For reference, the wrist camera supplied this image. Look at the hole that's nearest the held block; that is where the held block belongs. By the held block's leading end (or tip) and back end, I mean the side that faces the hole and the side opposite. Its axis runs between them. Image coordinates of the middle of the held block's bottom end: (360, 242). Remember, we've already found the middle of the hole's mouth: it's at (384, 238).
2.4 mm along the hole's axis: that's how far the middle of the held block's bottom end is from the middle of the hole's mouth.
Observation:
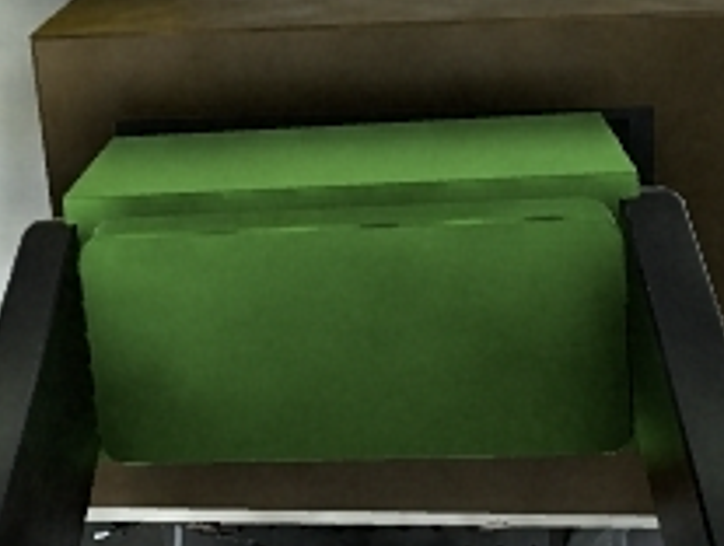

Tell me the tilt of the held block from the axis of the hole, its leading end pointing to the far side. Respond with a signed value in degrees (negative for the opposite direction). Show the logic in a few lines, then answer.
Leading end at (360, 242)
20 mm back along its center line: (353, 325)
If it were straight, that would be at (352, 339)
The difference has a component of 13.1 px to the near side
At about 8.07 px/mm, that's 13.1 / 8.07 = 1.6 mm
Its back end leans asin(1.6 / 20) = 5° that way, so its leading end points to the far side
=> 5
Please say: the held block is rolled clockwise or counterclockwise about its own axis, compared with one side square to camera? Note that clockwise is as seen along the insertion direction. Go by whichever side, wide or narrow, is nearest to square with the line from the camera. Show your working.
Across its leading end, its midline runs from (124, 251) to (607, 231)
Square to the camera, that would run from (123, 214) to (606, 270)
So it's rolled about 9° counterclockwise
=> Counterclockwise
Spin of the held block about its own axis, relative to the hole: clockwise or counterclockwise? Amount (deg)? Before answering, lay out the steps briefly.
Across its leading end, its midline runs from (124, 251) to (607, 231)
Matched to the hole, that would run from (124, 246) to (607, 237)
So it's rolled about 1° counterclockwise
=> 1° counterclockwise
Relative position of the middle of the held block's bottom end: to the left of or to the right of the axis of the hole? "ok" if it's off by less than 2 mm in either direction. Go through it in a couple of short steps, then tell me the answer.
Leading end at (360, 242), hole at (384, 238)
Gap along the axis ≈ 2.4 mm
Pushed straight in, it lands at (361, 232)
Its miss has a component of 23.3 px left
Scale that way ≈ 7.45 px/mm
Offset = 23.3 / 7.45 = 3.1 mm
=> Left
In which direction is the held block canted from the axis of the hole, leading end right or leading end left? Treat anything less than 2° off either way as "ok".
ok
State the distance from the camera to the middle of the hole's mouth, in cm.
13.7 cm
